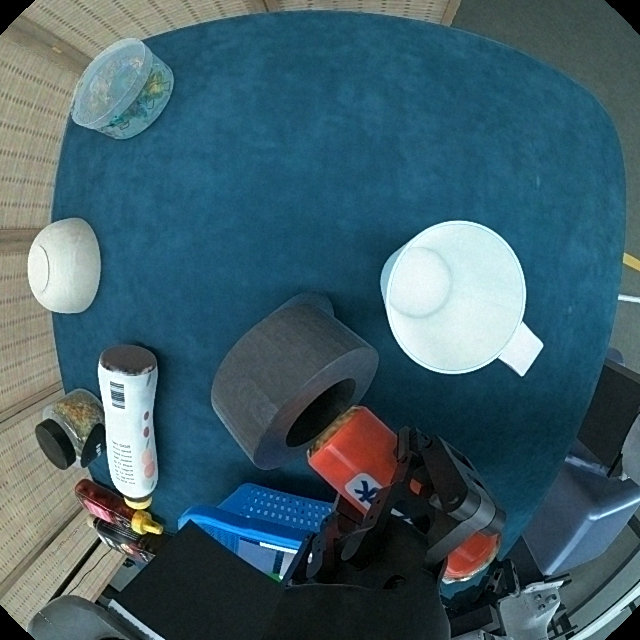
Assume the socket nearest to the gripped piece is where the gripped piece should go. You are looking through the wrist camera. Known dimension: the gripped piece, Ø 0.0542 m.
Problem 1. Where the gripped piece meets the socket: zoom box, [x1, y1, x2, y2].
[200, 260, 570, 630]
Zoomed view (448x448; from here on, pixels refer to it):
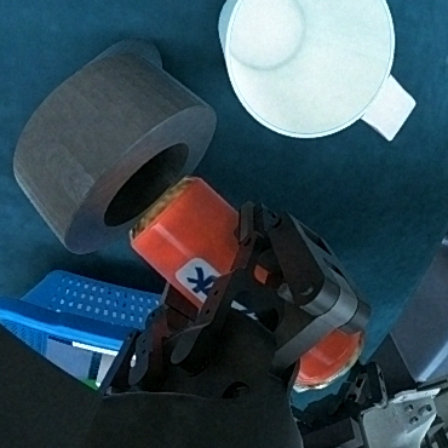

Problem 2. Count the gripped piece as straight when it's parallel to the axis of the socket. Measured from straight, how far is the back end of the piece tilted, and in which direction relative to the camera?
13°, away from the camera

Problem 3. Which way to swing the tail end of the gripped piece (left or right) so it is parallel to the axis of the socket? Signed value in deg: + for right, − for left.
0

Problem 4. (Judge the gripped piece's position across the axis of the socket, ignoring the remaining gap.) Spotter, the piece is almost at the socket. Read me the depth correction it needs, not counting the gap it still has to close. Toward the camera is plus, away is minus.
+19.1 mm
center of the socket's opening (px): [148, 187]
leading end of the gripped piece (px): [157, 204]
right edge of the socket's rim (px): [188, 147]
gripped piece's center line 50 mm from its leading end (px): [221, 263]
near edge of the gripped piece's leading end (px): [156, 203]
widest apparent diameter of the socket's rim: 114 px
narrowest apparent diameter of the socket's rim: 35 px
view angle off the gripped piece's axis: 88°
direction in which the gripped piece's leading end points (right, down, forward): [-0.70, -0.64, 0.30]
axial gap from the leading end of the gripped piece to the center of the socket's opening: 5.1 mm
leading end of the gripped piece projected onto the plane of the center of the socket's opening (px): [151, 198]
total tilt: 13°
